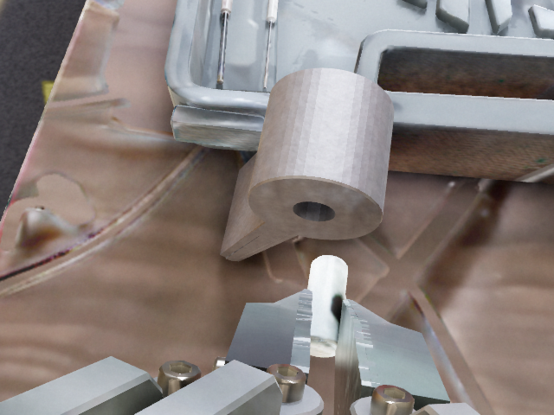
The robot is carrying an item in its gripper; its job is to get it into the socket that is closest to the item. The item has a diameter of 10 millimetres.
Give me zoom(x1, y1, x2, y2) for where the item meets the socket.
zoom(190, 110, 490, 410)
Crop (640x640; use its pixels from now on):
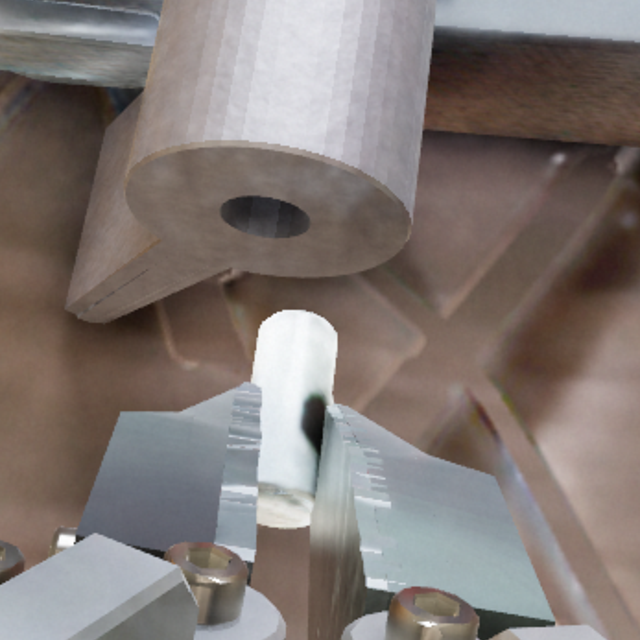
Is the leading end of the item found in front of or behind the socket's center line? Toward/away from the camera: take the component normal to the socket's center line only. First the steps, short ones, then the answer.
Leading end at (299, 328), socket at (264, 217)
Gap along the axis ≈ 16.3 mm
Pushed straight in, it lands at (317, 202)
Its miss has a component of 23.3 px toward the viewer
Scale that way ≈ 3.65 px/mm
Offset = 23.3 / 3.65 = 6.4 mm
Final answer: In front
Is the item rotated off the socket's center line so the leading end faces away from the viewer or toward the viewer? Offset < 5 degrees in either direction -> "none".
Away
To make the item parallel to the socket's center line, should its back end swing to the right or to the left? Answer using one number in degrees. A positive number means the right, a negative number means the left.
0
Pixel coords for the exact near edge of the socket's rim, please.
(267, 196)
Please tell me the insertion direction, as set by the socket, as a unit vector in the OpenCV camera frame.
[0.17, -0.89, 0.43]
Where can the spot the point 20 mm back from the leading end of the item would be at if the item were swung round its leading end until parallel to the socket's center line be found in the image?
(274, 501)
